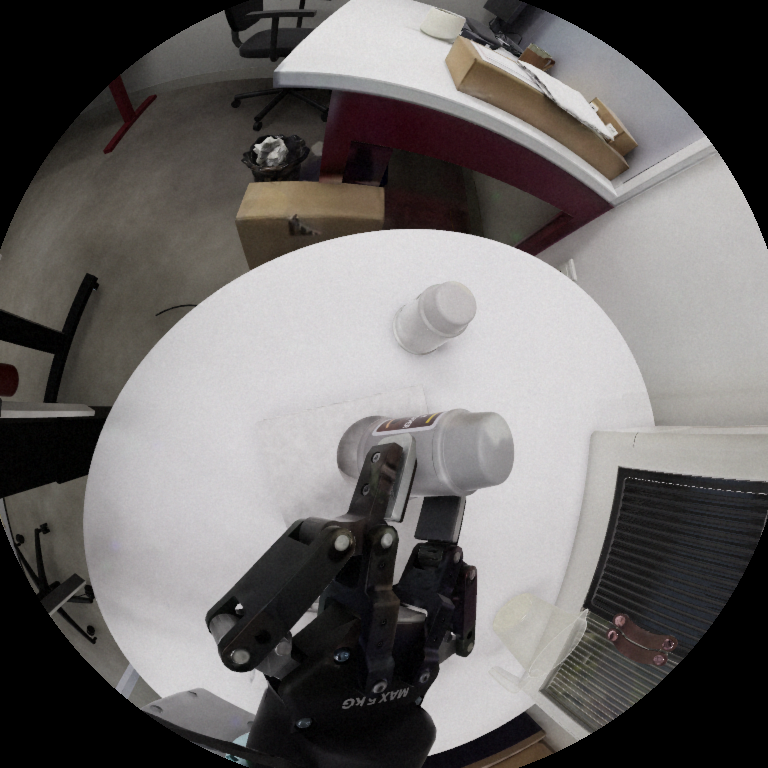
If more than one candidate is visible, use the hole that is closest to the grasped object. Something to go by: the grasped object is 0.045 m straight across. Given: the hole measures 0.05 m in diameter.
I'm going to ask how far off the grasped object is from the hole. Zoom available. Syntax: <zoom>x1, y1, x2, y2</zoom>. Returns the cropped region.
<zoom>310, 330, 570, 590</zoom>
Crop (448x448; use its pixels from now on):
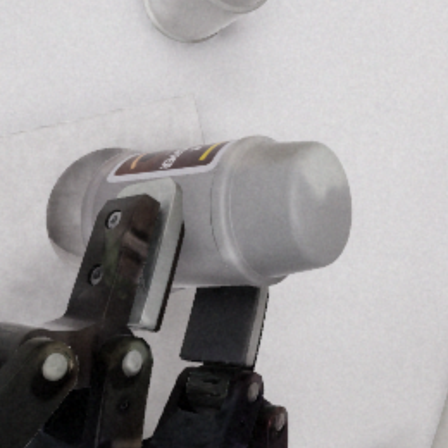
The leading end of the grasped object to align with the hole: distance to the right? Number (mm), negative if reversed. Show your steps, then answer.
Leading end at (136, 220), hole at (116, 217)
Gap along the axis ≈ 17.5 mm
Pushed straight in, it lands at (123, 212)
Its miss has a component of 6.9 px to the right
Scale that way ≈ 2.74 px/mm
Offset = 6.9 / 2.74 = 2.5 mm
=> -2.5
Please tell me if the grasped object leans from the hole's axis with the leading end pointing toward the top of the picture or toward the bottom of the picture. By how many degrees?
Down, 9°
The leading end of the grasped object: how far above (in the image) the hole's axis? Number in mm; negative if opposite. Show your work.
Leading end at (136, 220), hole at (116, 217)
Gap along the axis ≈ 17.5 mm
Pushed straight in, it lands at (123, 212)
Its miss has a component of 5.1 px toward the top of the picture
Scale that way ≈ 2.75 px/mm
Offset = 5.1 / 2.75 = 1.9 mm
=> 1.9
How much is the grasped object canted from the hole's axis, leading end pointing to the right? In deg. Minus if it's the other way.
-24
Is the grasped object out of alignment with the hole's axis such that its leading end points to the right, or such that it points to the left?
Left
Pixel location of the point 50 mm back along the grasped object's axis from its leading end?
(266, 214)
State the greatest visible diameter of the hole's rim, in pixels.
139 px
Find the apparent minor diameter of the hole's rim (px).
133 px
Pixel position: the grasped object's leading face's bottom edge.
(143, 288)
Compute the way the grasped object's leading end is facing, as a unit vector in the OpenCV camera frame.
[-0.63, 0.22, 0.74]
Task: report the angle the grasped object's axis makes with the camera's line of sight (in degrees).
40°
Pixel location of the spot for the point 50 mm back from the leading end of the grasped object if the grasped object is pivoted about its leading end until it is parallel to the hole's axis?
(198, 259)
